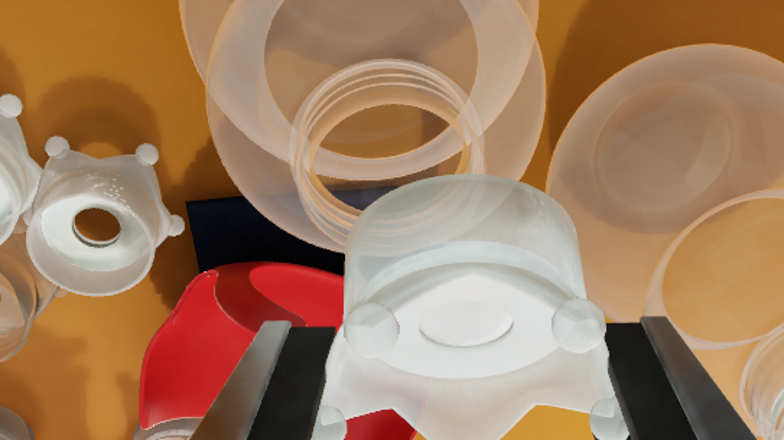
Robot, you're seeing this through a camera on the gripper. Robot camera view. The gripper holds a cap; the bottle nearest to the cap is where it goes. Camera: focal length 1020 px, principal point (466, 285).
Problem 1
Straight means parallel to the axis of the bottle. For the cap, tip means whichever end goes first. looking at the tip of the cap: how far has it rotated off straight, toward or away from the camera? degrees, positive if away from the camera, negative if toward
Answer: -18°

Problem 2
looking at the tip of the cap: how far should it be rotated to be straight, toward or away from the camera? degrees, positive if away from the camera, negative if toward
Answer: +18°

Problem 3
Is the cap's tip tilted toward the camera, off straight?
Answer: Yes.

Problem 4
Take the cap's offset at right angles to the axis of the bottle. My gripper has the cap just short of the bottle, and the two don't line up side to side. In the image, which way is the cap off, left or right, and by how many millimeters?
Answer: Right, 9 mm

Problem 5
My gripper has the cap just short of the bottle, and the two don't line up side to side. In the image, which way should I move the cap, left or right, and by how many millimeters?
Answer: Left, 9 mm

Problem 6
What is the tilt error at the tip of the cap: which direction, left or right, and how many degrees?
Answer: Right, 8°

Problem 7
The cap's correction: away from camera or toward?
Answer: Away from the camera.
